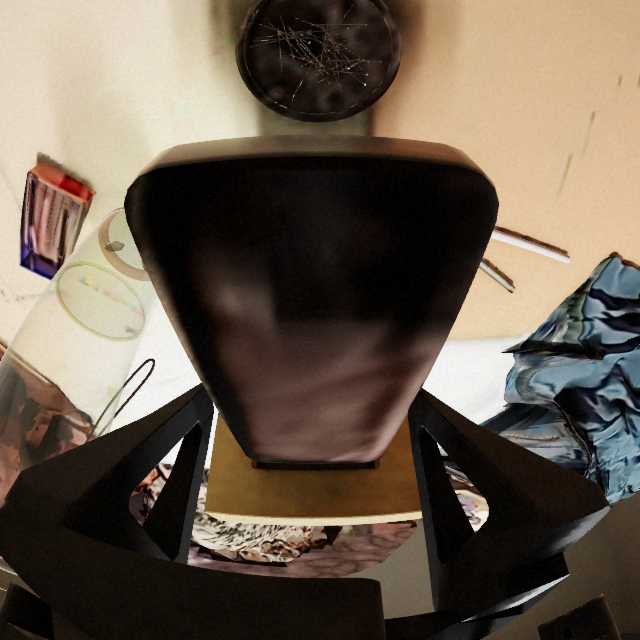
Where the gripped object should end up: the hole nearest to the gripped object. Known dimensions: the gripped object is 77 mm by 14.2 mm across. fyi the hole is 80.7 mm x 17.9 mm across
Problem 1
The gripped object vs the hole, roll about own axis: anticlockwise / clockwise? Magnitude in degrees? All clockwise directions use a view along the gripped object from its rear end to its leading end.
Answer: 0.5° clockwise
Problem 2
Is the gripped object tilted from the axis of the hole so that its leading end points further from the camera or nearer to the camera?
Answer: further
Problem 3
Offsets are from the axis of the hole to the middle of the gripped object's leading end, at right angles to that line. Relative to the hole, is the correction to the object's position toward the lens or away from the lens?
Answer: Away from the lens
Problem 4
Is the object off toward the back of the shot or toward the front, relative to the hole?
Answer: Toward the front
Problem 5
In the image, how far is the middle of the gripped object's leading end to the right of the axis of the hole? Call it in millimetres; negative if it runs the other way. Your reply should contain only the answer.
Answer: -1
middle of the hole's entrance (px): (315, 457)
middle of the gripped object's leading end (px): (314, 453)
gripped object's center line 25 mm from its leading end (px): (314, 438)
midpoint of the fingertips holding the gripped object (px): (311, 400)
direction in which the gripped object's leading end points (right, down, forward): [-0.01, 0.66, 0.75]
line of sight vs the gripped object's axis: 17.6°
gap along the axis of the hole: 14 mm
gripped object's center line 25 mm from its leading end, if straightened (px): (314, 437)
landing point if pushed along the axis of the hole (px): (314, 460)
